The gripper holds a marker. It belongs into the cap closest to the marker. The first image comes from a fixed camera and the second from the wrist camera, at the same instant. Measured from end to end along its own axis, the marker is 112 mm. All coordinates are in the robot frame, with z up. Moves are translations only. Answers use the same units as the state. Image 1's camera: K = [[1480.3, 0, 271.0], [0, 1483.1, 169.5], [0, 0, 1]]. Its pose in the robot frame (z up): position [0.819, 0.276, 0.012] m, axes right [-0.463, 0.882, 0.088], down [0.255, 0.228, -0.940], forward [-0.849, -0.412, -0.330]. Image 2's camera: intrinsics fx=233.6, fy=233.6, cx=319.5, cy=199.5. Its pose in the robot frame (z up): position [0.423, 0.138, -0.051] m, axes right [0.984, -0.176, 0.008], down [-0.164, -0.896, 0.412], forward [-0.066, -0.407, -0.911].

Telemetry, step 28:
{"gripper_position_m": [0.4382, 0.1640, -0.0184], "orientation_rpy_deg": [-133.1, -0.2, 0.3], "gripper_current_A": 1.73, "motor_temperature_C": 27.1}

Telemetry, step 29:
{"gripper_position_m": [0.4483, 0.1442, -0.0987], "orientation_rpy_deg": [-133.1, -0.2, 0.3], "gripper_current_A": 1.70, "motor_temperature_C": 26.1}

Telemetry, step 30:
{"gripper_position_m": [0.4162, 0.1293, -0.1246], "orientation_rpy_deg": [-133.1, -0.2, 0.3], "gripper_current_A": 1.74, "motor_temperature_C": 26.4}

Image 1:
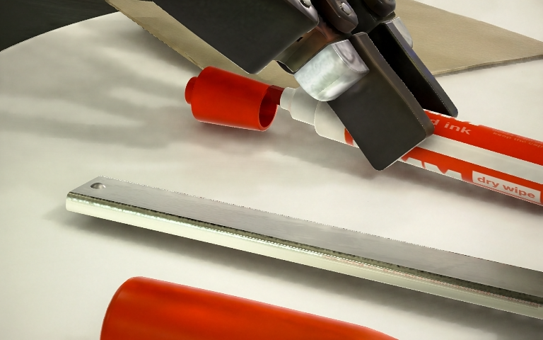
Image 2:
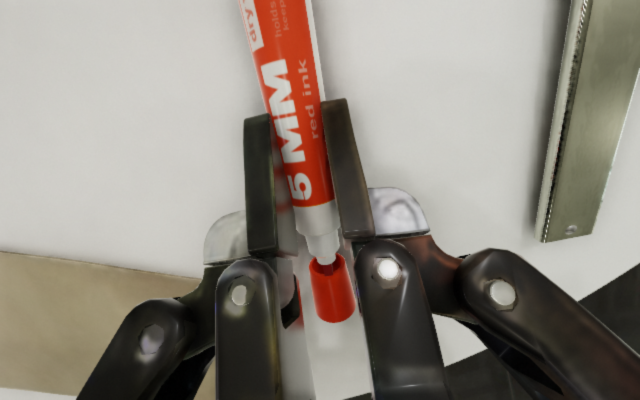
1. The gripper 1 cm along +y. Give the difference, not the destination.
[0.0000, 0.0100, 0.0000]
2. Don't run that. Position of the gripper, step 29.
[0.4483, 0.1442, -0.0987]
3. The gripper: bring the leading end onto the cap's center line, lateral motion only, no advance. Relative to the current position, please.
[-0.0007, 0.0000, -0.0063]
